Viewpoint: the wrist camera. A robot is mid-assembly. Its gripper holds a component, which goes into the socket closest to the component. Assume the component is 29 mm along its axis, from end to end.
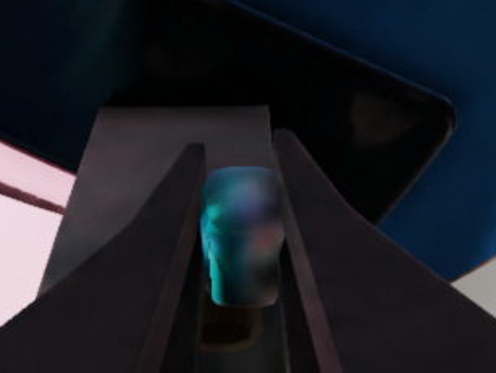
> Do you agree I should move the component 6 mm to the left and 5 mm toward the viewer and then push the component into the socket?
Not yet. Swing the component's back end 4° away from the viewer, pivoting on its leading end. Then make that move, and push it straight in.
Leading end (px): x=244, y=284
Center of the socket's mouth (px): x=214, y=310
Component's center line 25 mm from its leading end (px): x=243, y=202
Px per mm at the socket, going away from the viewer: 3.9
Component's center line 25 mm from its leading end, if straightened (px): x=242, y=194
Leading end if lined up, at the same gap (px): x=213, y=304
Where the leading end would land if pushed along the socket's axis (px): x=244, y=290
